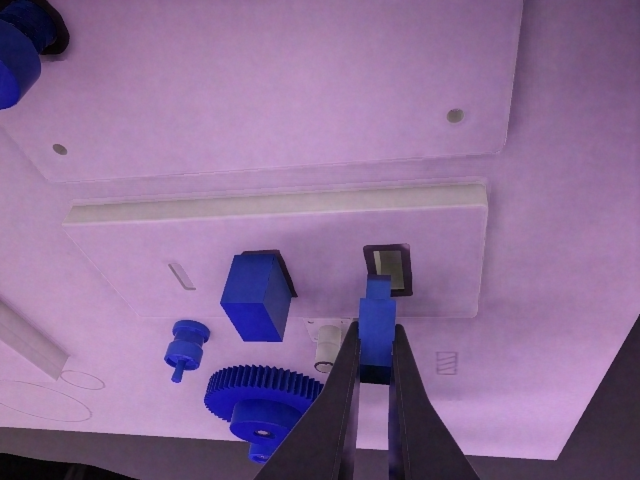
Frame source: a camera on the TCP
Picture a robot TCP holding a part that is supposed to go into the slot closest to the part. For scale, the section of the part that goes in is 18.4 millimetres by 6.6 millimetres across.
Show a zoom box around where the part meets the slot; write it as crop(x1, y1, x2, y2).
crop(270, 240, 450, 420)
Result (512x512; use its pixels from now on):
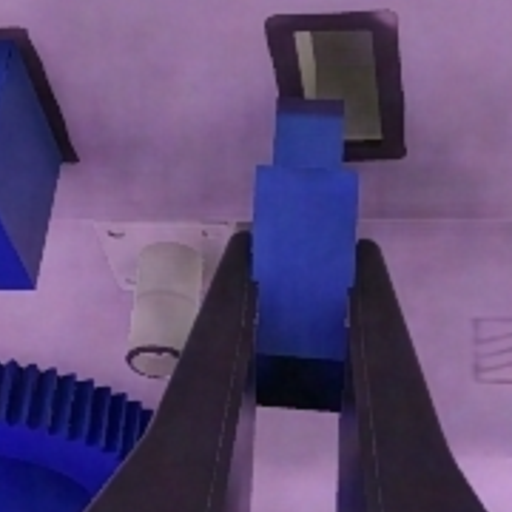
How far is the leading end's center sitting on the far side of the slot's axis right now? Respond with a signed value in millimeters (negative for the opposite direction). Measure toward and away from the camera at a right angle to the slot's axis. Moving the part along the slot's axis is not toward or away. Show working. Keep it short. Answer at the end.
Leading end at [308, 155], slot at [339, 92]
Gap along the axis ≈ 1.6 mm
Pushed straight in, it lands at [308, 142]
Its miss has a component of 52.0 px to the far side
Scale that way ≈ 5.71 px/mm
Offset = 52.0 / 5.71 = 9.1 mm
Answer: +9.1
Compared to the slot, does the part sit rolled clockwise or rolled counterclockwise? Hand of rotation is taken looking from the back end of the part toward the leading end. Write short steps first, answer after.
Across its leading end, its midline runs from [276, 153] to [340, 157]
Matched to the slot, that would run from [276, 155] to [340, 155]
So it's rolled about 7° clockwise
Answer: Clockwise
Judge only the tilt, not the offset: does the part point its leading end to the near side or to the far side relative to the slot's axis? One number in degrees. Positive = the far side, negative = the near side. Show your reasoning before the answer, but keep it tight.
Leading end at [308, 155]
20 mm back along its center line: [299, 325]
If it were straight, that would be at [300, 332]
The difference has a component of 6.3 px to the near side
At about 4.94 px/mm, that's 6.3 / 4.94 = 1.3 mm
Its back end leans asin(1.3 / 20) = 4° that way, so its leading end points to the far side
Answer: +4
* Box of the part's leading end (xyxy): [275, 96, 344, 209]
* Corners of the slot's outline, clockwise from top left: [292, 31], [372, 29], [383, 147], [311, 148]
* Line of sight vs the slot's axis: 53°
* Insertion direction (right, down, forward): [0.12, -0.76, 0.64]
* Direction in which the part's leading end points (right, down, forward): [0.12, -0.72, 0.68]
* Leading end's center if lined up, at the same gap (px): [339, 105]
